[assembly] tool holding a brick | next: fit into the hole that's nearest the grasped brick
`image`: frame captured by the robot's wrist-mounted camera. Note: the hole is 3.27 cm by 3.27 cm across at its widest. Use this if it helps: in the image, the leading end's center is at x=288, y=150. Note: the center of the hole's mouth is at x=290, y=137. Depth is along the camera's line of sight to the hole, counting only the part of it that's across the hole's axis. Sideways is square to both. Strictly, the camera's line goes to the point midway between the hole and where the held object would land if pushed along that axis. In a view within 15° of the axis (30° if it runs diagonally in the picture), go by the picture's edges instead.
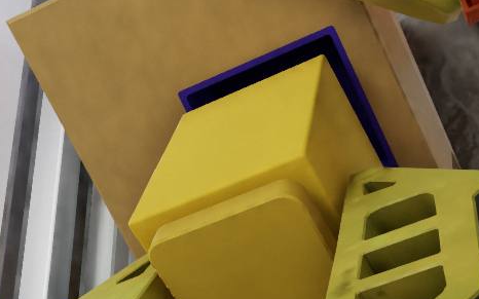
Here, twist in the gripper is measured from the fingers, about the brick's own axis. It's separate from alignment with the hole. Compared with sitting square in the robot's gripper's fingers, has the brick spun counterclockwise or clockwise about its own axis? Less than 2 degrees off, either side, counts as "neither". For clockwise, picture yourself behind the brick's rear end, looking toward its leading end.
neither
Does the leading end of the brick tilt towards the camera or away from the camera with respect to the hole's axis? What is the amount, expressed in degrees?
7.0 degrees towards
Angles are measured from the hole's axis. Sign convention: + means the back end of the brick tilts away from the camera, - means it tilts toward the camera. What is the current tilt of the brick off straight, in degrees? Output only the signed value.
+7.0
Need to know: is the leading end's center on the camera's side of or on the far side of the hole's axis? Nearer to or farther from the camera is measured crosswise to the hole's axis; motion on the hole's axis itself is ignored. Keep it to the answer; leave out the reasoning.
far side
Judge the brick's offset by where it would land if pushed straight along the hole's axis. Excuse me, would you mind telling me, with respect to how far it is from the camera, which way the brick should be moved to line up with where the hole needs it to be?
Nearer the camera
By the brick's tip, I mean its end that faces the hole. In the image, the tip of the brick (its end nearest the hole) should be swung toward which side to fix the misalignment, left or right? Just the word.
right
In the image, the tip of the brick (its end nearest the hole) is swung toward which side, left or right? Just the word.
left
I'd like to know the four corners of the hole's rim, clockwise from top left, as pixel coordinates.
x=185, y=96, x=329, y=33, x=397, y=179, x=254, y=232
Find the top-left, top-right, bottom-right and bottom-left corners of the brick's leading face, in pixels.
x=181, y=114, x=324, y=53, x=393, y=185, x=256, y=236
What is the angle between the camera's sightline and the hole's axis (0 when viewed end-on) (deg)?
21.2
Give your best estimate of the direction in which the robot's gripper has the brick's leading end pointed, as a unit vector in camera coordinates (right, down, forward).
[0.10, -0.43, 0.90]
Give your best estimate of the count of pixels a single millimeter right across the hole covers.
4.9
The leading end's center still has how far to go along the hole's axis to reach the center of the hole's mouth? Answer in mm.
3 mm
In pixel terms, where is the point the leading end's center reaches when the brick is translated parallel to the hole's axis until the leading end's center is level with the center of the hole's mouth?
x=290, y=145
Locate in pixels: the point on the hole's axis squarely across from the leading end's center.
x=288, y=142
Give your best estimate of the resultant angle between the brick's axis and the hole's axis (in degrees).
9.5
